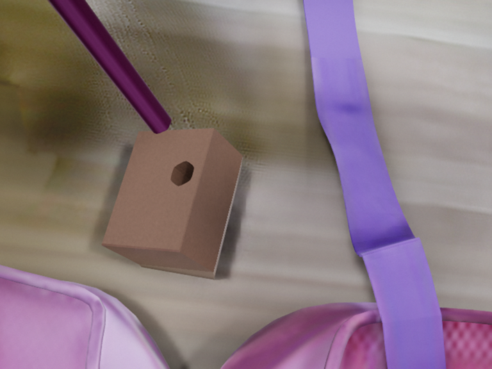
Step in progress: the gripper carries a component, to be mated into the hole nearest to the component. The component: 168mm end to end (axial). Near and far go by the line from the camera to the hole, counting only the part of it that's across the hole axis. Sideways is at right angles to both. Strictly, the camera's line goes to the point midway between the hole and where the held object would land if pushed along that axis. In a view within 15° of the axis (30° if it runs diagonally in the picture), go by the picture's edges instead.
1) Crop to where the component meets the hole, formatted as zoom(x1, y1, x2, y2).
zoom(90, 70, 270, 250)
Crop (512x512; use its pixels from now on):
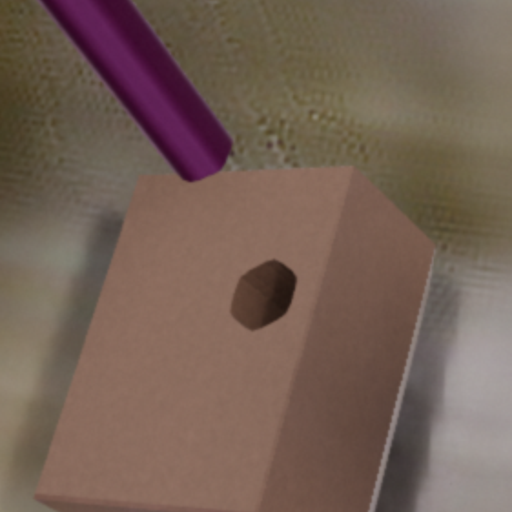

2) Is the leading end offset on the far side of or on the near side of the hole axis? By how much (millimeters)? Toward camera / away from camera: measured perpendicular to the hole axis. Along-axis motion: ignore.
2 mm to the near side

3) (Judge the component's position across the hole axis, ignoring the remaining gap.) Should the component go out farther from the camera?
Yes

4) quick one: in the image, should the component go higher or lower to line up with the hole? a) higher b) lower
b

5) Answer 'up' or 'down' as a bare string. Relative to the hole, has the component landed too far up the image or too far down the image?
up

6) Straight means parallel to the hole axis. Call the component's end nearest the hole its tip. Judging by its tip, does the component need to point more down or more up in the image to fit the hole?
up

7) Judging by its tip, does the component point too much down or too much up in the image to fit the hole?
down

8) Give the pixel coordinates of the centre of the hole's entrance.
(263, 294)

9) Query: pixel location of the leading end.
(203, 155)

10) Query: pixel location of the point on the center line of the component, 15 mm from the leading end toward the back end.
(141, 75)

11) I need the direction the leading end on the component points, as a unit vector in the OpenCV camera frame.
[0.34, 0.52, 0.78]

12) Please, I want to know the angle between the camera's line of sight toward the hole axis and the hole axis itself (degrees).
43.9

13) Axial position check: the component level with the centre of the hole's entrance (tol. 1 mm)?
No

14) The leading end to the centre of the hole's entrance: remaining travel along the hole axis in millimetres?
25 mm

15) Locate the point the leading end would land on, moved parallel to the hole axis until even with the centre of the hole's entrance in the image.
(314, 250)
